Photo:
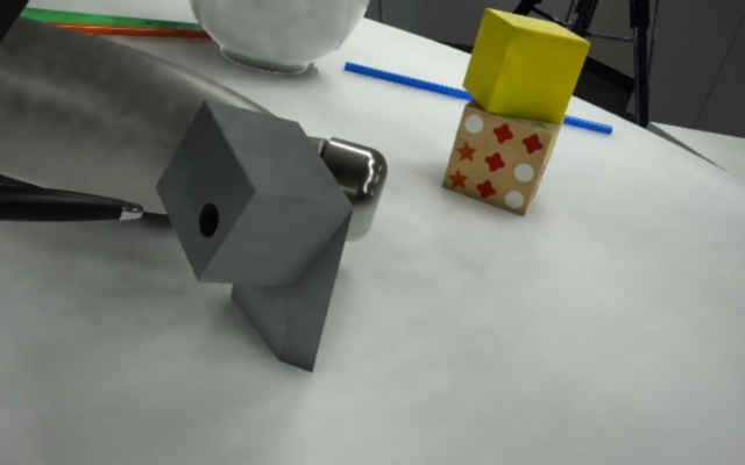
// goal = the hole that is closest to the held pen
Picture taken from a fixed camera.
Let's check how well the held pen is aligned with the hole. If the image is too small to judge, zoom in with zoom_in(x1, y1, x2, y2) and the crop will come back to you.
zoom_in(10, 50, 290, 330)
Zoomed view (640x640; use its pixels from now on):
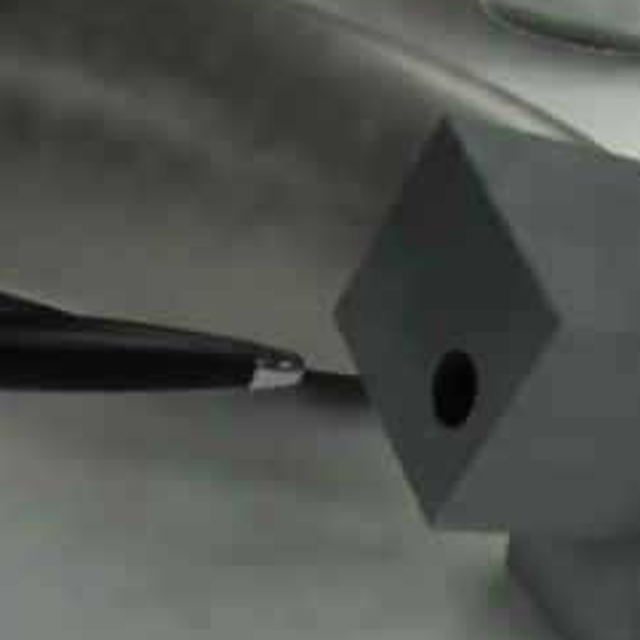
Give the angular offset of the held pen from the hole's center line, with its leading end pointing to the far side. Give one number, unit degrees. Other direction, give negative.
-2
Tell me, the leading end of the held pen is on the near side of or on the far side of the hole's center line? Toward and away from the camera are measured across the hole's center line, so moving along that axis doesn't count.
near side
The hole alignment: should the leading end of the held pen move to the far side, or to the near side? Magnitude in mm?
far side, 2 mm
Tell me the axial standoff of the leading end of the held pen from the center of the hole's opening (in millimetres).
23 mm
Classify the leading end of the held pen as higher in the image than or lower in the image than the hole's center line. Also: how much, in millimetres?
0 mm
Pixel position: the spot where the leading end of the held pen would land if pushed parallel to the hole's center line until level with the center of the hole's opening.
[461, 386]
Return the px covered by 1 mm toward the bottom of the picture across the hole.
7.6
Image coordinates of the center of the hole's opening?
[454, 388]
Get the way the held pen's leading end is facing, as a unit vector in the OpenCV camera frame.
[0.72, 0.04, 0.69]
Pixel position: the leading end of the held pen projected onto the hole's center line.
[292, 370]
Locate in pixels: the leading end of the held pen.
[299, 368]
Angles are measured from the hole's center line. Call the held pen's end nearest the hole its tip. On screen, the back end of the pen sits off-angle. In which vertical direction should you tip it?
Up
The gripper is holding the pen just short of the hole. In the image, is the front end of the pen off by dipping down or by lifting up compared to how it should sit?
up
